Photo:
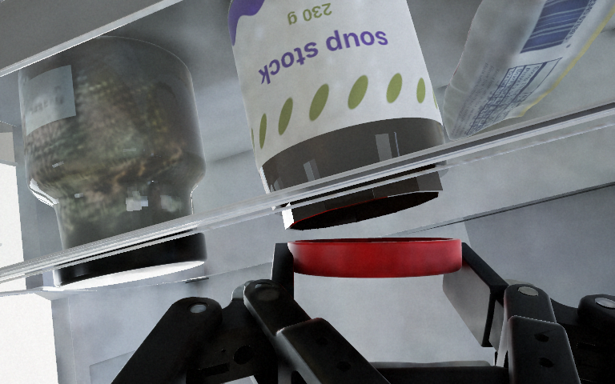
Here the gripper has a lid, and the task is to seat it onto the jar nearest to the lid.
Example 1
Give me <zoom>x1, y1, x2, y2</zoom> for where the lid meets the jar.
<zoom>190, 64, 510, 384</zoom>
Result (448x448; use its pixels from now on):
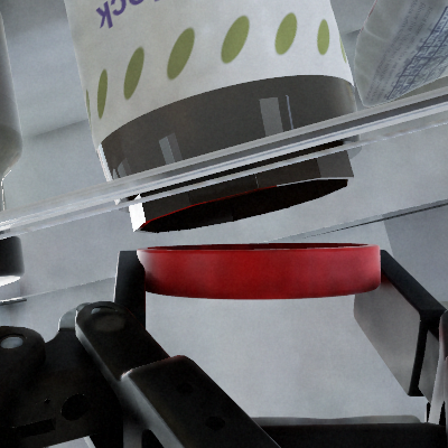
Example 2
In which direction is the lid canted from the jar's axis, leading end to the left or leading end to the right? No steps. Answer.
right
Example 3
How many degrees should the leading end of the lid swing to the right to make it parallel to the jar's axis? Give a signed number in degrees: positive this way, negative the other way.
-11
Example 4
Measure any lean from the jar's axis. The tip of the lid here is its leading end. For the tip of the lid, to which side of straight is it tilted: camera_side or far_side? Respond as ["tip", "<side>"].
["tip", "camera_side"]
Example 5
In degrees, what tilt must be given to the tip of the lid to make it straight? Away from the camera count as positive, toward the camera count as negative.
+4°
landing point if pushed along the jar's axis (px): (246, 212)
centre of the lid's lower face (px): (254, 246)
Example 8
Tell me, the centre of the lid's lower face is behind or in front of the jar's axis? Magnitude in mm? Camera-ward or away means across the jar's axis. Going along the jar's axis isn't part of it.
Can't tell exactly from this view: somewhere between 3.0 mm behind and 14.0 mm behind. I'd look again from closer, or from another side.
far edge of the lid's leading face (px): (255, 243)
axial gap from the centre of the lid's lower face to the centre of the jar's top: 9.3 mm
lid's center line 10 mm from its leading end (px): (255, 283)
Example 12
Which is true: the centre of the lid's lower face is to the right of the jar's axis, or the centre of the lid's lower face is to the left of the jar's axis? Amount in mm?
0.7 mm right
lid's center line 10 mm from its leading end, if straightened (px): (262, 282)
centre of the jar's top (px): (243, 209)
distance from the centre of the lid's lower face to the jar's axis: 10.5 mm
